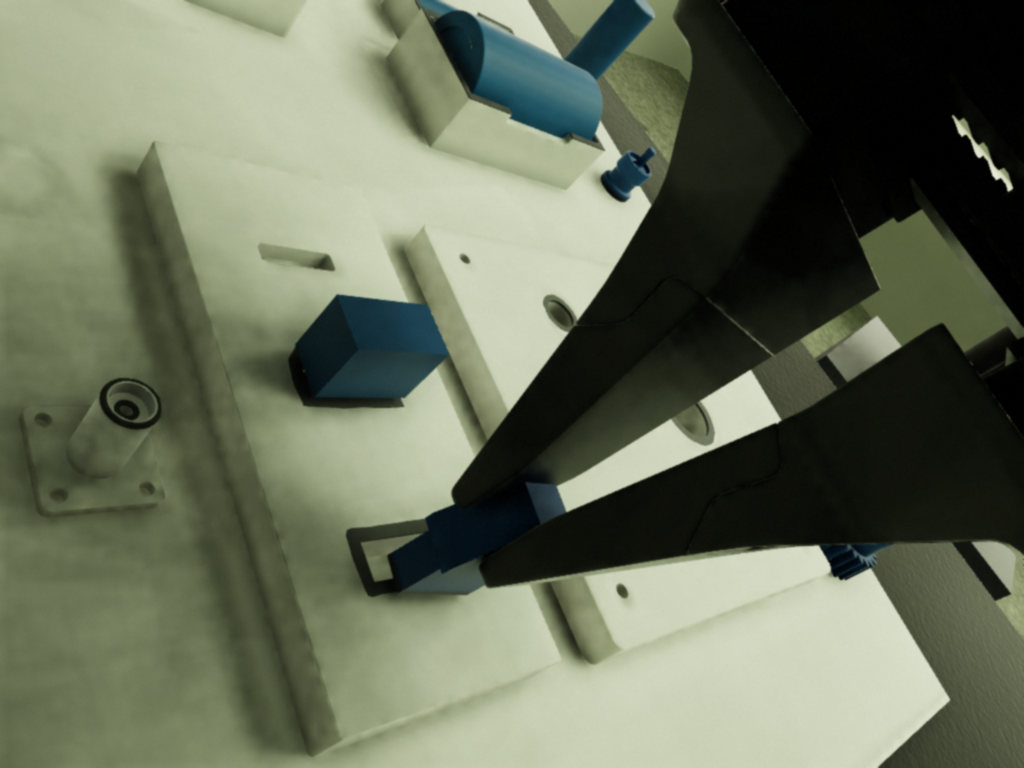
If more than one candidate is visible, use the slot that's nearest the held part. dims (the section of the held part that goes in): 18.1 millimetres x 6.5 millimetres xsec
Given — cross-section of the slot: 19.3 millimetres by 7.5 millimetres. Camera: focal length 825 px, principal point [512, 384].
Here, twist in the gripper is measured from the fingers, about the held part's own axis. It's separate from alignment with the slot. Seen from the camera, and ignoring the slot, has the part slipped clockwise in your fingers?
Yes
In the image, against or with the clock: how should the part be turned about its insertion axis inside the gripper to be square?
against the clock
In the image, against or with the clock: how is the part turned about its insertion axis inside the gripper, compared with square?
with the clock
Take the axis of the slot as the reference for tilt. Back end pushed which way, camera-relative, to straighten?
Toward the camera.
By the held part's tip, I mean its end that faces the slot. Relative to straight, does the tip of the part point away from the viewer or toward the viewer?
toward
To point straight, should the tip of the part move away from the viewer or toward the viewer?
away
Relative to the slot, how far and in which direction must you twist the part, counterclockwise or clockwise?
Twist it 6° counterclockwise.
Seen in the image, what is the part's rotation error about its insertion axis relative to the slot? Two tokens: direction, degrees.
clockwise 6
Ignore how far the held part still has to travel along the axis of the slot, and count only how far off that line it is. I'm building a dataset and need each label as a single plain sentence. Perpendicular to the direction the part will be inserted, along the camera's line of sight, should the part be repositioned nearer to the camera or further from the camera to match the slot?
It should be repositioned further from the camera.
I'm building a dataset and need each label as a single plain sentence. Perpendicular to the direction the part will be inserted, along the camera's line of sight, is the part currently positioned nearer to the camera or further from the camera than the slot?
It is positioned nearer to the camera.
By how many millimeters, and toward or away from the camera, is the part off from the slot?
3 mm toward the camera.
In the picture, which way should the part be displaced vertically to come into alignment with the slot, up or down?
Up
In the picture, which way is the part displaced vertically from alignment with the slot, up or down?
Down
